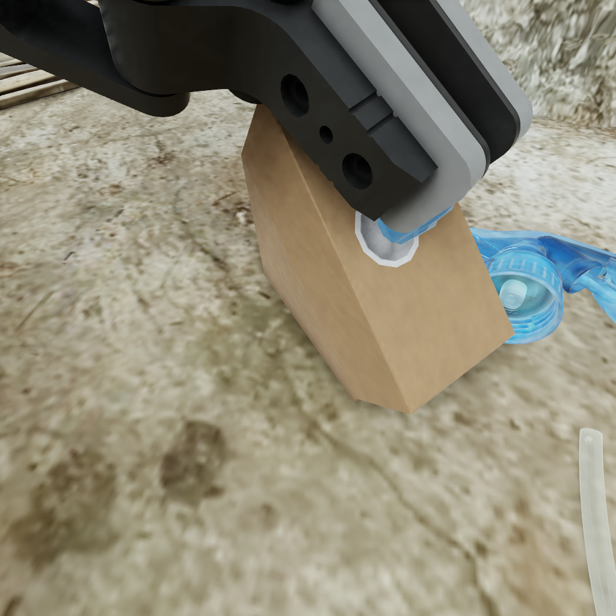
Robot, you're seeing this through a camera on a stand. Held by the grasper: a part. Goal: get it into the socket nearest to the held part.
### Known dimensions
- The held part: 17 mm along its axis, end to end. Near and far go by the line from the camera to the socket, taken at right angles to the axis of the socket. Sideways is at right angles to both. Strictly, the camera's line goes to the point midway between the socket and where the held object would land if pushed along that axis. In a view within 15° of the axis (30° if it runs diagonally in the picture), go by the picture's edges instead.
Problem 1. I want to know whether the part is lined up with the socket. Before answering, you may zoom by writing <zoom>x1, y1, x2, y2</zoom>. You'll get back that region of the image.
<zoom>310, 170, 430, 290</zoom>
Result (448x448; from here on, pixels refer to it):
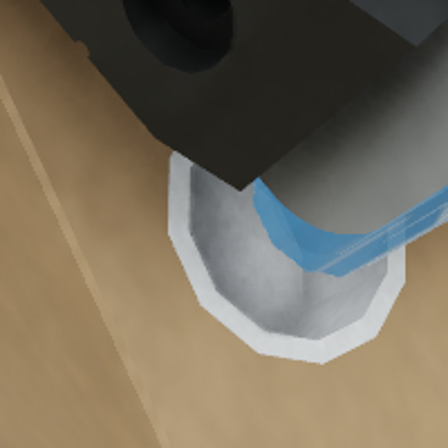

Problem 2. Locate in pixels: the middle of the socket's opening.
(292, 221)

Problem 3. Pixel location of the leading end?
(319, 201)

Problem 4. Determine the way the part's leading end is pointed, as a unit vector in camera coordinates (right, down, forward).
[-0.34, 0.17, 0.93]

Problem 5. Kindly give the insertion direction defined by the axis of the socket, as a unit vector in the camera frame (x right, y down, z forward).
[-0.37, 0.12, 0.92]

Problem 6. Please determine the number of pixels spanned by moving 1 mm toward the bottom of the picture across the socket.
14.1

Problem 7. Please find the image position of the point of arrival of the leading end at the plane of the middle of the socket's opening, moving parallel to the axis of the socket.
(290, 218)

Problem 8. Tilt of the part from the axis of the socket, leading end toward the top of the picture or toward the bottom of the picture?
down

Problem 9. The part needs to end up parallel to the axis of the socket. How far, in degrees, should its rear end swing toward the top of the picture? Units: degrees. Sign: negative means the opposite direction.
-4
